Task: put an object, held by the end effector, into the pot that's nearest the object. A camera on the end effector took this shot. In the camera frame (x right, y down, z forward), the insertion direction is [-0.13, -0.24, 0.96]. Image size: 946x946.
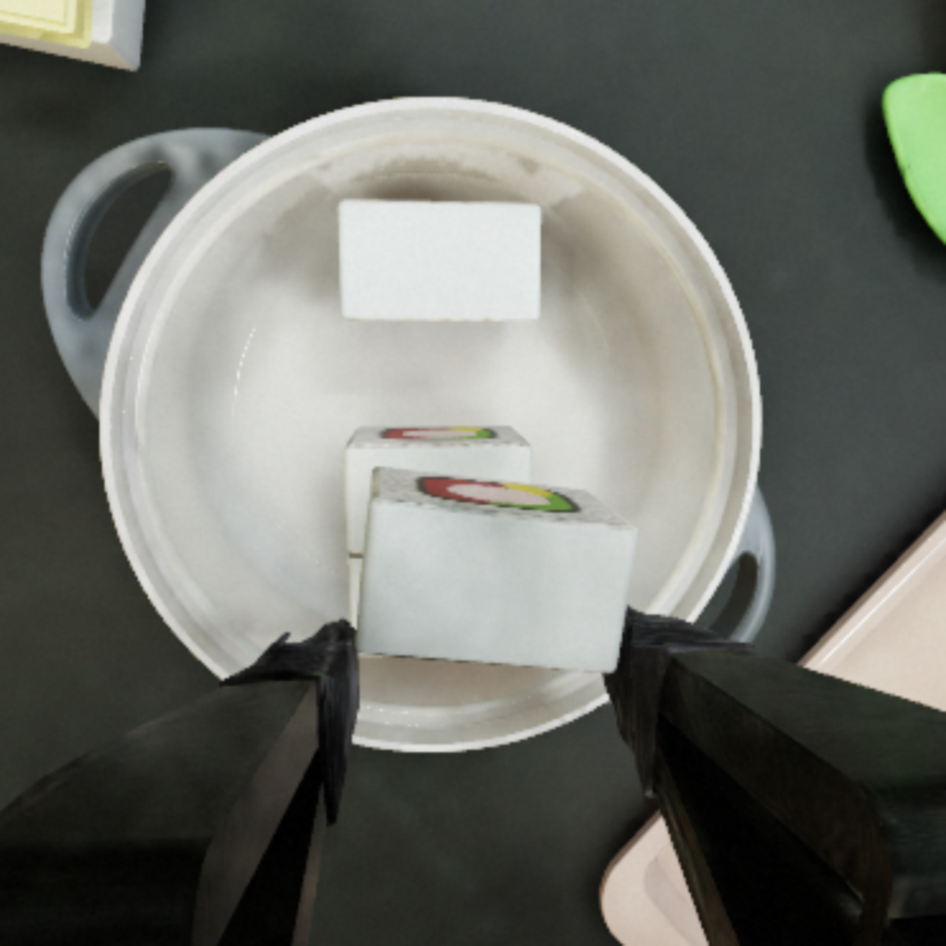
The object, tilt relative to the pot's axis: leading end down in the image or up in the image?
Down

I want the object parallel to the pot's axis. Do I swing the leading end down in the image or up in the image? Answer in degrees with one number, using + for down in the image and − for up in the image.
-2

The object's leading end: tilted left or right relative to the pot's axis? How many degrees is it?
Right, 1 degree

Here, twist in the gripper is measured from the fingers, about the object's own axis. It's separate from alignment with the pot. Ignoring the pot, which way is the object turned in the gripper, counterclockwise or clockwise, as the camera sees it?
It's turned clockwise in the gripper.

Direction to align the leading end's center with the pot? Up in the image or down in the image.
Up

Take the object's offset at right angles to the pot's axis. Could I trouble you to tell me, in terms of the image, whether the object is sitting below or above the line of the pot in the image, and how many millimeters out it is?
Below, 13.8 mm

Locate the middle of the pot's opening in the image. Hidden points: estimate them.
(445, 452)

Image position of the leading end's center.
(475, 535)

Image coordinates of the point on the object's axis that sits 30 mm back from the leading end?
(493, 579)

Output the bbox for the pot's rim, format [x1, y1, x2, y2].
[110, 109, 752, 743]

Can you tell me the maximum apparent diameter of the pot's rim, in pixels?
643 px

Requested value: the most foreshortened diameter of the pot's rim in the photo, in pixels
632 px

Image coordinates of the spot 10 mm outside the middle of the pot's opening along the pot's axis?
(449, 462)

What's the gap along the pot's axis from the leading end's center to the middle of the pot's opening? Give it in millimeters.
Unclear from nearly end-on: roughly 0 to 12 mm. A side view would settle it.

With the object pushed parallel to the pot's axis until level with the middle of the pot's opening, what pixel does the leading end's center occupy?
(472, 527)
